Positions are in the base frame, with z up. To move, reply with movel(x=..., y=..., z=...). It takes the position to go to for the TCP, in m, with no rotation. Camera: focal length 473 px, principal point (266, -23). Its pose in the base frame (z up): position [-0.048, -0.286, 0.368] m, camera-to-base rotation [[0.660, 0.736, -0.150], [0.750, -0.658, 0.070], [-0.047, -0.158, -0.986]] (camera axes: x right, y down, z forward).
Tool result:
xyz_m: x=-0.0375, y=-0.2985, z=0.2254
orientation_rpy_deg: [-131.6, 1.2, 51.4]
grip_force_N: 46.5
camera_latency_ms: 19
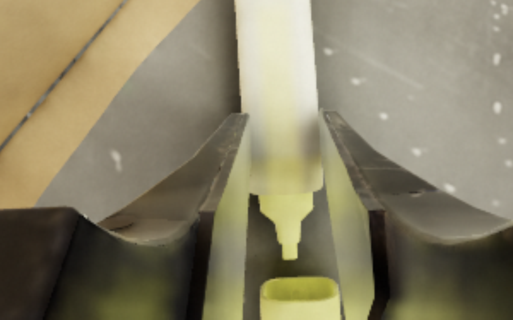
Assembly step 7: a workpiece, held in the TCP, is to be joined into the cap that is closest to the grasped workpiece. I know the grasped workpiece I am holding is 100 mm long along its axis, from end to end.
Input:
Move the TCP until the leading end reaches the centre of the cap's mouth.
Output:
movel(x=-0.0299, y=-0.3017, z=0.2275)
